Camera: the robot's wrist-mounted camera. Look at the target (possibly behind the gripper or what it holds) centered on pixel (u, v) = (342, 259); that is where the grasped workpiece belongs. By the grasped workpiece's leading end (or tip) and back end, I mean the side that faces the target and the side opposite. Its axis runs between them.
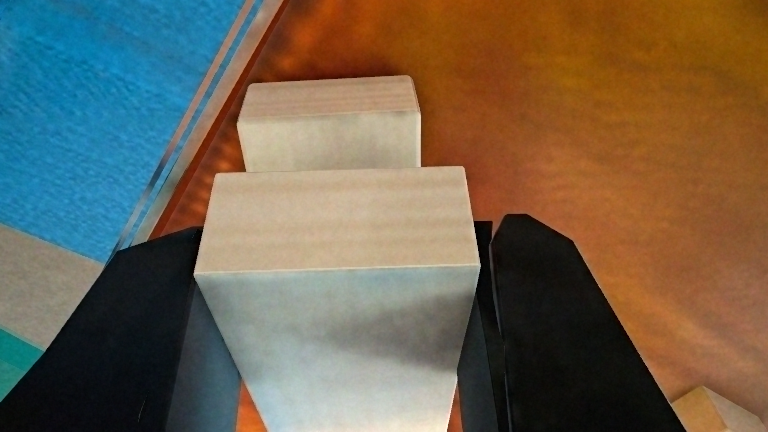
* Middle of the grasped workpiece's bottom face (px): [353, 303]
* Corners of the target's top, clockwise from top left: [232, 119], [422, 108], [421, 358], [285, 367]
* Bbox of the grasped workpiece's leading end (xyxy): [214, 164, 464, 385]
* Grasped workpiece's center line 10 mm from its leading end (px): [353, 362]
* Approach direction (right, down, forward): [-0.06, -0.60, 0.80]
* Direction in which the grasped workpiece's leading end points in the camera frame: [-0.03, -0.77, 0.64]
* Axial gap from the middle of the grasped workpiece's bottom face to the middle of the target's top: 19.1 mm
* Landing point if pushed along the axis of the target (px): [351, 228]

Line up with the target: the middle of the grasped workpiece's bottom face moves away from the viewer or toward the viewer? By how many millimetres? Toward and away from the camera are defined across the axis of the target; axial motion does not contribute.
Away, 7.6 mm

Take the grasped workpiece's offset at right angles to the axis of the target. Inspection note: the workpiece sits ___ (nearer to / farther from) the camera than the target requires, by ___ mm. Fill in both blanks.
Nearer to, 7.6 mm

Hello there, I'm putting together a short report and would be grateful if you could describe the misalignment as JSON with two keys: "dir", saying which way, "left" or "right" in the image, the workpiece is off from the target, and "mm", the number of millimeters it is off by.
{"dir": "right", "mm": 1.8}

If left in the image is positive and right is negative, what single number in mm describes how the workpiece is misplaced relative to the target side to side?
-1.8 mm

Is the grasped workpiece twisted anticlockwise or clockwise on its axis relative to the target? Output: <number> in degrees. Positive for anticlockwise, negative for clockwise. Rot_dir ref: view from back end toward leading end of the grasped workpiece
-0.7

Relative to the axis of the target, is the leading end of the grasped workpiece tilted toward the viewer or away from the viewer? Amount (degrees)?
Toward, 13.3 degrees

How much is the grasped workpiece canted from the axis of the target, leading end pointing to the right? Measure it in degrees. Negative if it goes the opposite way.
1.0
